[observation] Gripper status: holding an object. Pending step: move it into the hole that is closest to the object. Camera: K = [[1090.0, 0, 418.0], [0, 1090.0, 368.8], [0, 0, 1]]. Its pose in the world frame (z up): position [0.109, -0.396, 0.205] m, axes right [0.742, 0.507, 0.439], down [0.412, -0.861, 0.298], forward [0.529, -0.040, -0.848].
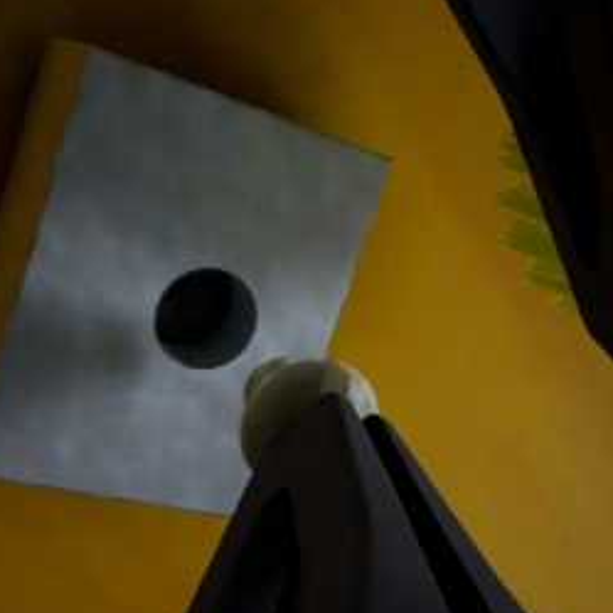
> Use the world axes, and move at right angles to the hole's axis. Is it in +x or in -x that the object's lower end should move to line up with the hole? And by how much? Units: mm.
-x, 8.3 mm
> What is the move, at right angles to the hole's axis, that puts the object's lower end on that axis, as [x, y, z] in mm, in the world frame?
[-8.3, 2.5, 0.0]
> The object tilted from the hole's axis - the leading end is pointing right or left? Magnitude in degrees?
Right, 2°
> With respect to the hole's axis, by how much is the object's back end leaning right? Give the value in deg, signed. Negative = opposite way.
-2
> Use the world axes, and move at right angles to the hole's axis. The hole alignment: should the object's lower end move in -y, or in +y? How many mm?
+y, 2.5 mm
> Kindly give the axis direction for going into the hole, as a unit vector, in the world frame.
[0.00, 0.00, -1.00]
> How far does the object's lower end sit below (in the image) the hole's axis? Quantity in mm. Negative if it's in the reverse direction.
6.7
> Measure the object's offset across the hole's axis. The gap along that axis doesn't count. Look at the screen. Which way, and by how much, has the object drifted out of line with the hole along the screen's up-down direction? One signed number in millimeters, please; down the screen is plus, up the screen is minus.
+6.7 mm
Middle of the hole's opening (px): (206, 319)
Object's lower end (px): (278, 389)
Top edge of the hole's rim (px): (203, 267)
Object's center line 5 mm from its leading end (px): (289, 401)
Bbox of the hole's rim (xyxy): [153, 267, 257, 370]
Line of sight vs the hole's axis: 22°
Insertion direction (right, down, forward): [-0.44, -0.30, 0.85]
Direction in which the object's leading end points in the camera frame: [-0.41, -0.34, 0.85]
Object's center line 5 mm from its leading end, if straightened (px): (290, 400)
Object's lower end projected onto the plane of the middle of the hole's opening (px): (241, 354)
